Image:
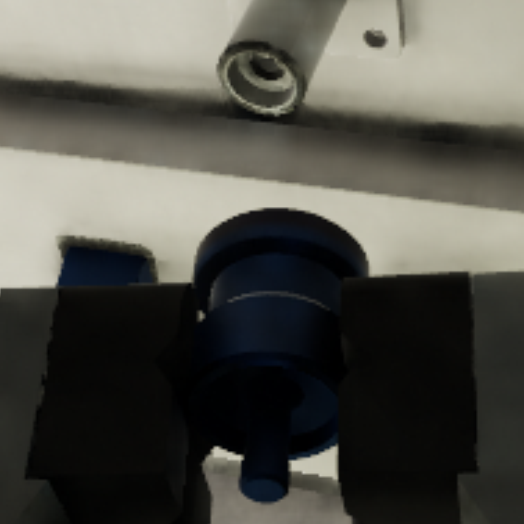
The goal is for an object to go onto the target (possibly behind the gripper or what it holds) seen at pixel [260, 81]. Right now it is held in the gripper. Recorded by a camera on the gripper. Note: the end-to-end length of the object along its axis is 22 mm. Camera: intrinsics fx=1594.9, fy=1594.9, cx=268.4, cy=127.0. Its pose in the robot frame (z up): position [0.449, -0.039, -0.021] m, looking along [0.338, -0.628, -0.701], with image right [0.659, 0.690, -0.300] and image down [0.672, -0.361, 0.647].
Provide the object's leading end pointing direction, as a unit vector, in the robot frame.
[-0.16, -0.17, -0.97]

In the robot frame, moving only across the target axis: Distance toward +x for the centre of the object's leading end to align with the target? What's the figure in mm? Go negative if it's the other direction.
-7.1

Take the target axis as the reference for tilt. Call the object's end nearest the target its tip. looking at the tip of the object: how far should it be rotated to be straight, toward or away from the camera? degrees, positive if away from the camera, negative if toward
-4.3°

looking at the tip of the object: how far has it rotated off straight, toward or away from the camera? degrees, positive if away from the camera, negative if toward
+4.3°

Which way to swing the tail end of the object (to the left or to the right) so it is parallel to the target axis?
left

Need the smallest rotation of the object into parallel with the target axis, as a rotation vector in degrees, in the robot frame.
[10, -9, 0]

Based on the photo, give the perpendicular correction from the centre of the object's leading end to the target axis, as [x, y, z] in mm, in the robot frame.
[-7.1, -3.9, 0.0]

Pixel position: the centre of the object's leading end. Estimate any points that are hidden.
[282, 265]

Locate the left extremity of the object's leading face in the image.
[198, 243]

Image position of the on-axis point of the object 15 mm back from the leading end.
[270, 414]

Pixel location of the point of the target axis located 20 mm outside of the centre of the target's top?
[185, 236]

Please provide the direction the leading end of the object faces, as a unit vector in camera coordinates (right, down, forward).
[0.07, -0.67, 0.74]

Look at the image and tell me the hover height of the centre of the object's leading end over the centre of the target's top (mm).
18.5

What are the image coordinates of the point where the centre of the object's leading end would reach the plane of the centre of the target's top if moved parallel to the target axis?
[343, 119]

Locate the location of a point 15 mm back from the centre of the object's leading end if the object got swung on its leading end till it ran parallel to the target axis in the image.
[223, 407]
